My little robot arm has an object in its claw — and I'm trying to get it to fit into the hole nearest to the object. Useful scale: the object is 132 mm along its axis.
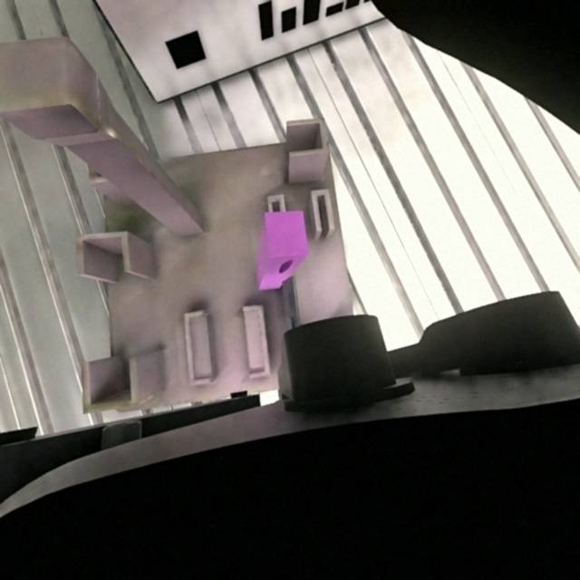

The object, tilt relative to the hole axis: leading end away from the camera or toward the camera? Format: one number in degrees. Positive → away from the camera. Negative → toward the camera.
-4
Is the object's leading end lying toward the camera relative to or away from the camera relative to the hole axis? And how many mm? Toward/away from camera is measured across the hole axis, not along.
Can't tell exactly from this view: probably between 11 mm toward and 0 mm. I'd look again from closer, or from another side.
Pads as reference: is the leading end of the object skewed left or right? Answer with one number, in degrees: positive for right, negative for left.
0
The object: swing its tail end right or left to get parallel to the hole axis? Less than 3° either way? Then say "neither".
neither
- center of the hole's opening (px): (285, 267)
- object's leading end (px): (287, 278)
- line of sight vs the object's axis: 85°
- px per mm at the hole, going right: 1.8
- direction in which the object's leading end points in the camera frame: [-0.10, -0.99, 0.04]
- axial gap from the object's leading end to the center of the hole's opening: 8 mm
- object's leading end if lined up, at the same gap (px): (286, 280)
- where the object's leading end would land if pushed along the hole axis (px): (286, 264)
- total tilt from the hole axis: 5°
